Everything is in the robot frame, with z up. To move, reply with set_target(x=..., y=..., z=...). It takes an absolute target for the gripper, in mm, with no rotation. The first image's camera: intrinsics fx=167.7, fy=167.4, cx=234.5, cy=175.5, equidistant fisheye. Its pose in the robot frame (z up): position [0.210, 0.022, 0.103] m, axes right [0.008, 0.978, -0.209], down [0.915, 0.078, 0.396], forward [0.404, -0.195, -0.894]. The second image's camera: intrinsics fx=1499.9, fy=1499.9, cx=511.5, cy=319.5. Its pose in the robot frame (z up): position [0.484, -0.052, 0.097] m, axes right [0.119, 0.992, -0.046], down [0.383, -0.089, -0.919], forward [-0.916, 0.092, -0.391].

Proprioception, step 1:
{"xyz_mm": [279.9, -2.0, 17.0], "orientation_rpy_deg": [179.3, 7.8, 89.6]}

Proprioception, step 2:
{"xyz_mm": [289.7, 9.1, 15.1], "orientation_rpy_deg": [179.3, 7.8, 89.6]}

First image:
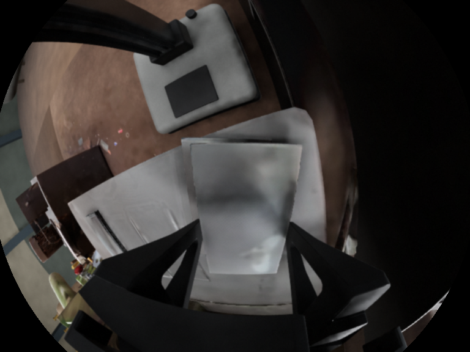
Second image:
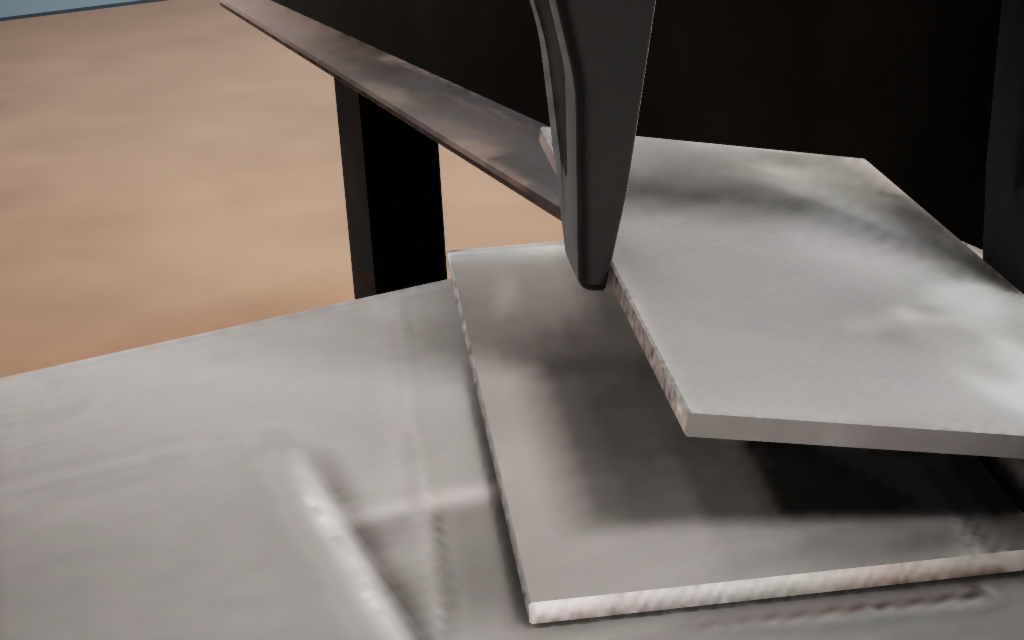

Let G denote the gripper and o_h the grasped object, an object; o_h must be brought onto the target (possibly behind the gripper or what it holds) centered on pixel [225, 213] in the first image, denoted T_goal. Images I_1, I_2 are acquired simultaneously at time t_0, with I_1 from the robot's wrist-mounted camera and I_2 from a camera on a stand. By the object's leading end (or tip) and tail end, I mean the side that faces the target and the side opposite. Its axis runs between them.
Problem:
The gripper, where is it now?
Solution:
[289.7, 9.1, 15.1]
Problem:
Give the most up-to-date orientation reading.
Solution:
[179.3, 7.8, 89.6]
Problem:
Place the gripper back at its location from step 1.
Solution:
set_target(x=279.9, y=-2.0, z=17.0)
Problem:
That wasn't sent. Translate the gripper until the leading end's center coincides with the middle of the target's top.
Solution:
set_target(x=290.4, y=-8.0, z=2.0)
